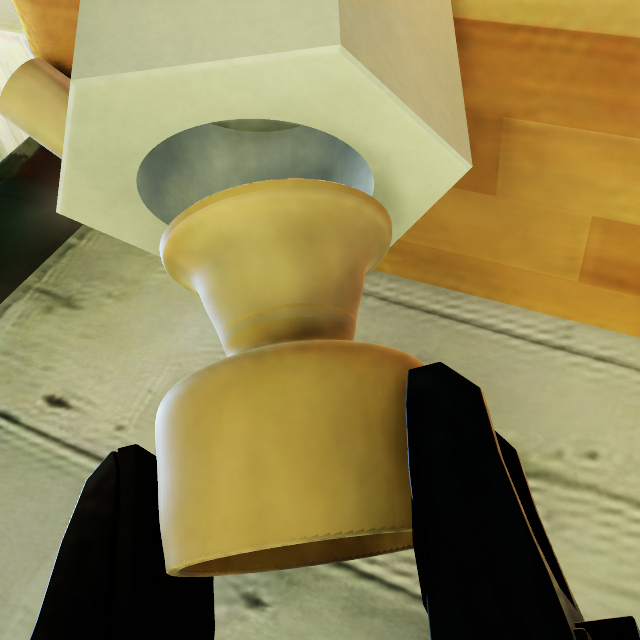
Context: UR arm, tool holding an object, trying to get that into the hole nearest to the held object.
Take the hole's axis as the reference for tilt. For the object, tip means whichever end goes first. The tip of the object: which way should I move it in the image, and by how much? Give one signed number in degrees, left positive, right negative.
-6°
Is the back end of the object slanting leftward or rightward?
It slants rightward.
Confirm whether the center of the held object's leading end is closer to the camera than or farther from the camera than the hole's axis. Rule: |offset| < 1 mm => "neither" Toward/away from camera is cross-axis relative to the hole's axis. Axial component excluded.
Closer
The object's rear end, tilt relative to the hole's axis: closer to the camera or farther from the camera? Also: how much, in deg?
1° closer
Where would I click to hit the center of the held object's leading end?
(277, 243)
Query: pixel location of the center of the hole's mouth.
(256, 192)
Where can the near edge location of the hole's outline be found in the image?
(254, 118)
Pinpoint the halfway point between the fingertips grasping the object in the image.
(304, 439)
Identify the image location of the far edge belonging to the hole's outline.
(258, 247)
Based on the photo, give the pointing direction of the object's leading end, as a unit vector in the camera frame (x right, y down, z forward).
[-0.13, -0.91, 0.38]
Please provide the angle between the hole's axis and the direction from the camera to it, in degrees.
58
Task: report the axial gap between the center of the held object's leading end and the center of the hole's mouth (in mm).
18.0
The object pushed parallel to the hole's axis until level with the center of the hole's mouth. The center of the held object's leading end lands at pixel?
(276, 160)
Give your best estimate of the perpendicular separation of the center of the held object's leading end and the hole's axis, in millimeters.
12.2
